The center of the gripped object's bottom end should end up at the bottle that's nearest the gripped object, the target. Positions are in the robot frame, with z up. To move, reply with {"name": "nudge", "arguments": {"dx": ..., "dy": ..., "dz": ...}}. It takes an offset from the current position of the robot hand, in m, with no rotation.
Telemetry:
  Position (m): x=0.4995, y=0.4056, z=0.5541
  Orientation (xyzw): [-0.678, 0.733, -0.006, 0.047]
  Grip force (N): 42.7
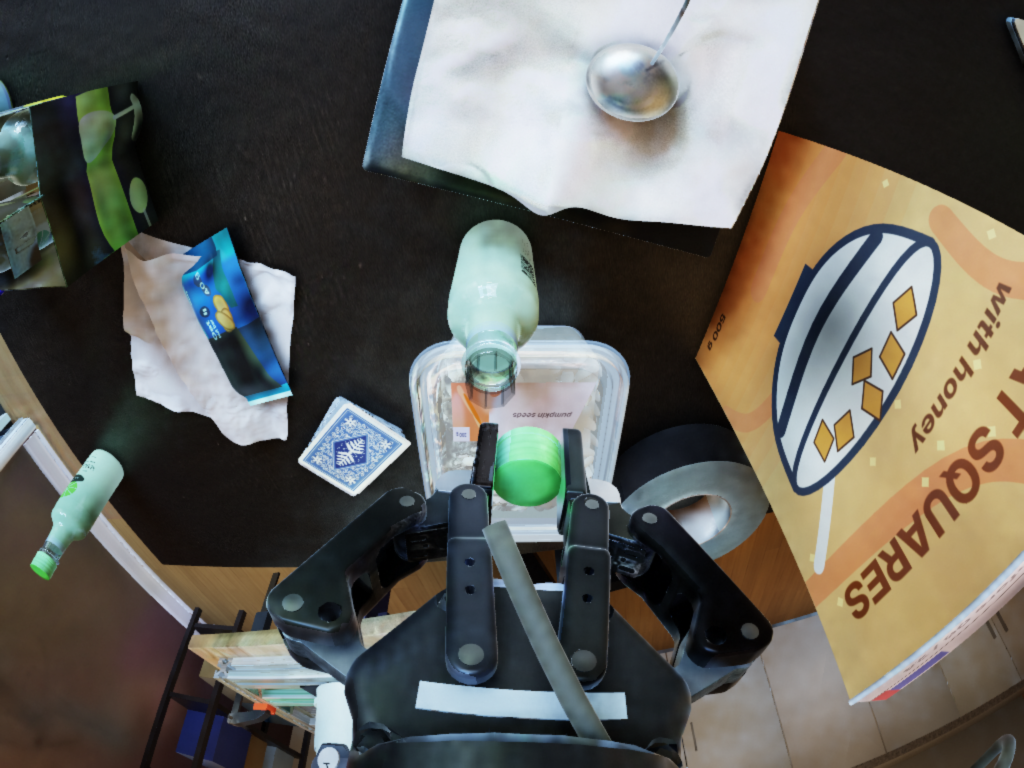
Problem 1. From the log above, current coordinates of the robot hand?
x=0.4995, y=0.4056, z=0.5541

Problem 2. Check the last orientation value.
[-0.678, 0.733, -0.006, 0.047]
